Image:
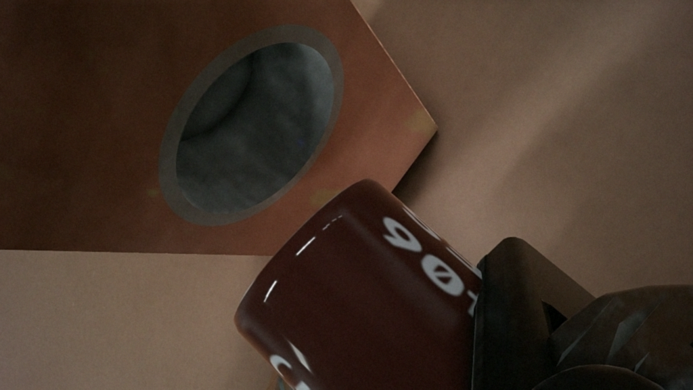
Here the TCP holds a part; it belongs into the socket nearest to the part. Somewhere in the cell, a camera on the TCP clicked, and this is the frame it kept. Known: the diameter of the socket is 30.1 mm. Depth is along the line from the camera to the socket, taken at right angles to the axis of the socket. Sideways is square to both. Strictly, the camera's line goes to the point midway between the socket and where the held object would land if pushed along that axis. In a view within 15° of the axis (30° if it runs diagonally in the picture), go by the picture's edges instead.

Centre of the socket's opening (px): [264, 136]
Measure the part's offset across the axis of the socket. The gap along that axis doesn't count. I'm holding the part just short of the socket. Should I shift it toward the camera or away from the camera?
I should shift it toward the camera.
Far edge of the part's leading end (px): [319, 253]
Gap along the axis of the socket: 16 mm
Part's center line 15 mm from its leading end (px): [381, 321]
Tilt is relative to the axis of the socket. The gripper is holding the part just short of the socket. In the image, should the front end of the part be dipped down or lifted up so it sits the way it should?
down
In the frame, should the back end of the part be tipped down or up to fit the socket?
up
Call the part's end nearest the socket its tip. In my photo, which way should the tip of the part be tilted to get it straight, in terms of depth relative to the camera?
Away from the camera
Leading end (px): [305, 249]
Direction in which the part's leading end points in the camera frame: [-0.73, -0.65, 0.19]
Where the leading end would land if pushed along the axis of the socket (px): [238, 187]
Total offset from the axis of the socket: 10 mm
